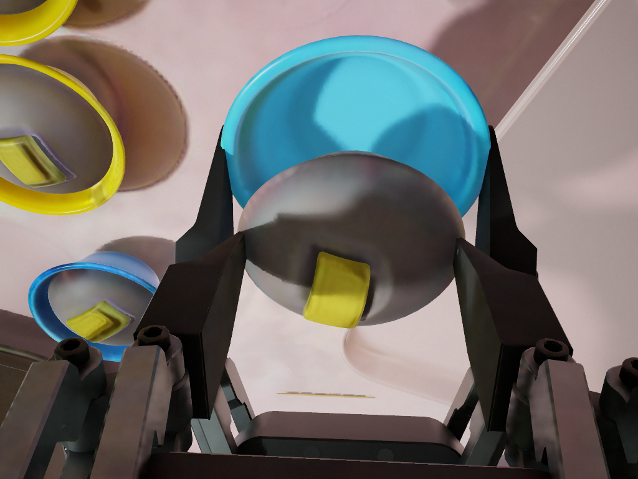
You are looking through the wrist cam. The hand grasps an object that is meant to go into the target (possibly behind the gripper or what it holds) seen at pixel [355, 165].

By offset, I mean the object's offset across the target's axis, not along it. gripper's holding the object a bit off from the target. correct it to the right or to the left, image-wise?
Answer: to the right
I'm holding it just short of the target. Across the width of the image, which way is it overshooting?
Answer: To the left.
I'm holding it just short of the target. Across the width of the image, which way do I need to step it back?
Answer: To the right.
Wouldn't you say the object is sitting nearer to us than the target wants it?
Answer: No
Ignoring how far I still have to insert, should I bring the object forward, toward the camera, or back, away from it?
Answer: I should bring it forward.
